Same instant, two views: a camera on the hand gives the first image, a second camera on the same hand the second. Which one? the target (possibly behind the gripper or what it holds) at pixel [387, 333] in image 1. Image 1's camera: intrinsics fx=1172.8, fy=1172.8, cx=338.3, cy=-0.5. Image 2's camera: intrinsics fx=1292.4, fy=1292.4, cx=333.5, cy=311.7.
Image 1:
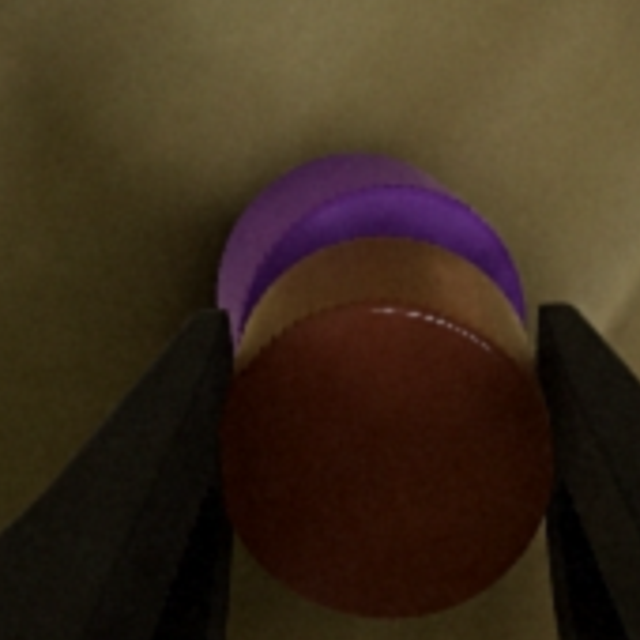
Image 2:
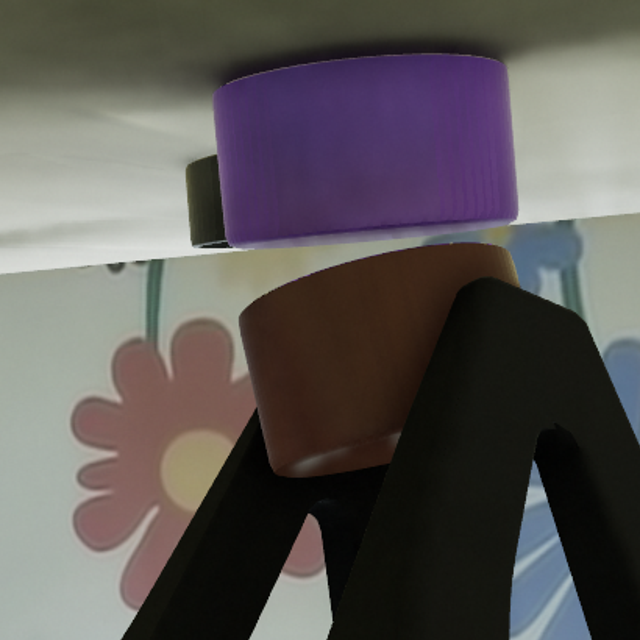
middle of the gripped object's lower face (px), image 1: x=384, y=378
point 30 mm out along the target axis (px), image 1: x=488, y=468
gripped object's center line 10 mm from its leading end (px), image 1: x=384, y=427
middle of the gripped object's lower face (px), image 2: x=374, y=289
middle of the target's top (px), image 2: x=372, y=236
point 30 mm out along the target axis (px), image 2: x=397, y=514
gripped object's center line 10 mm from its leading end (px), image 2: x=396, y=381
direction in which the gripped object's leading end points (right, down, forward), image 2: [-0.23, -0.95, 0.21]
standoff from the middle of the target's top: 5.7 mm
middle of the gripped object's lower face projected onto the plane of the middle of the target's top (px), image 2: x=369, y=235
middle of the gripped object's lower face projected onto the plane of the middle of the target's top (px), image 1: x=369, y=356
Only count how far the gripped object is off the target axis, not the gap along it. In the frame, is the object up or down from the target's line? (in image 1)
It's down from the line in the frame.
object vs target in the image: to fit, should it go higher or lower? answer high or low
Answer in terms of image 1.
high
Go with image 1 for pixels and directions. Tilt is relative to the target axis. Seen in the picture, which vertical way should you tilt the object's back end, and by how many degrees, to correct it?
Up, 3°
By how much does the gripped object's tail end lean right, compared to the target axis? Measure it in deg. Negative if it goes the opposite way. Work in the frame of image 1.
-15
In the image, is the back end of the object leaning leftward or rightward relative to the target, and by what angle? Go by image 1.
Leftward, 15°
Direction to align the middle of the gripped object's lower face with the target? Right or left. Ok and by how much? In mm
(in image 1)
right, 1.9 mm
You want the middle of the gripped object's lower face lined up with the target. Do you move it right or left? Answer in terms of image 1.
right
